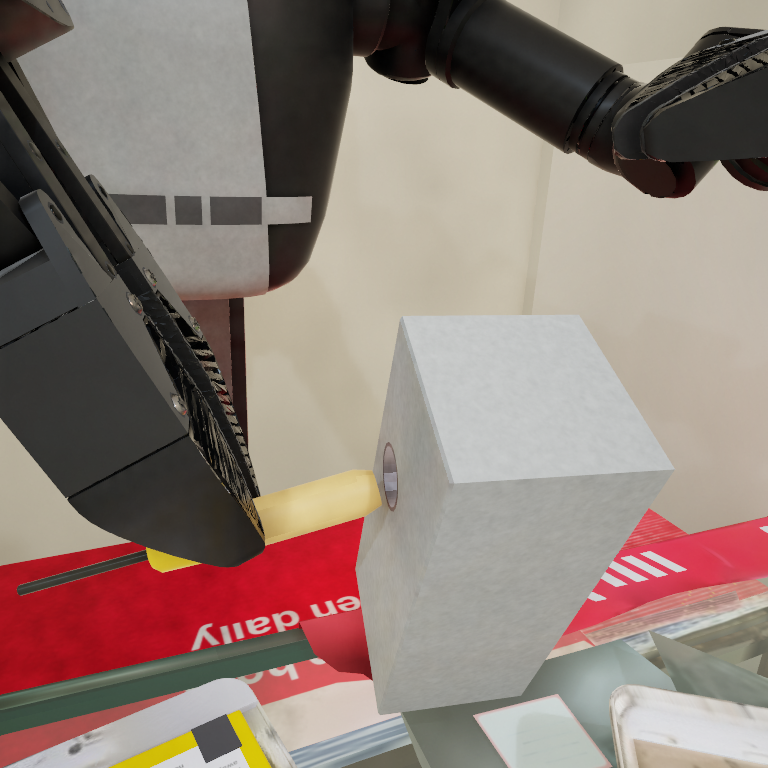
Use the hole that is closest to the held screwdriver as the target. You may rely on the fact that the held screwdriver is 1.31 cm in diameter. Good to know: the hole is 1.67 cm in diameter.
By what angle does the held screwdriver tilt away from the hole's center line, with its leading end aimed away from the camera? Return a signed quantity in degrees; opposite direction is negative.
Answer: -7
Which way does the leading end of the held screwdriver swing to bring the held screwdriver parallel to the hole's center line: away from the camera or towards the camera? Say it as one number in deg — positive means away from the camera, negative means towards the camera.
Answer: 7
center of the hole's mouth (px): x=390, y=476
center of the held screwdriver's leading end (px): x=376, y=487
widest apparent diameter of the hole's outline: 61 px
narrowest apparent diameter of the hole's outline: 13 px
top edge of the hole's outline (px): x=388, y=445
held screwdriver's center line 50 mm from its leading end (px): x=196, y=540
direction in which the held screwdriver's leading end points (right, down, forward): [0.96, -0.26, 0.13]
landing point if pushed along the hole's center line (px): x=389, y=486
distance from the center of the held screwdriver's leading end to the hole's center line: 3.0 mm
